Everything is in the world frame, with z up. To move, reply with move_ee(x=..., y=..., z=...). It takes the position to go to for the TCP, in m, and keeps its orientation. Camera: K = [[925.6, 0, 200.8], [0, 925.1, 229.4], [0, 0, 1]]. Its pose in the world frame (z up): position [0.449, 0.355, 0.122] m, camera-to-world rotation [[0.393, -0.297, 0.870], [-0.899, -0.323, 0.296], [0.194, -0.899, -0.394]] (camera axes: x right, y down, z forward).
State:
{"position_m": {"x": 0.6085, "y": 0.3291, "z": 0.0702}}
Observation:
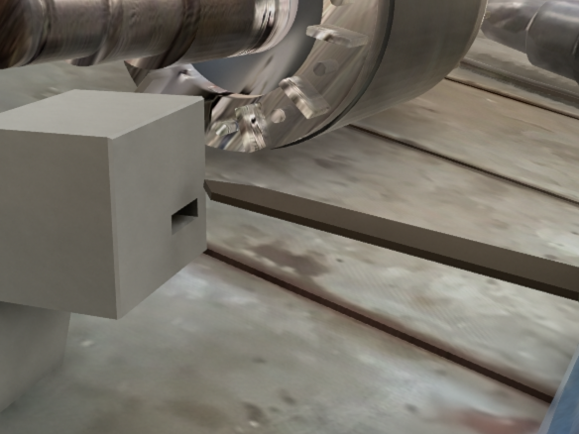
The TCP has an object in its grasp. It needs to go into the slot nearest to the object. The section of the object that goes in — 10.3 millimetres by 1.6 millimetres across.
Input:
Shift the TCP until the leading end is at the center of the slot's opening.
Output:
move_ee(x=0.6093, y=0.3315, z=0.0622)
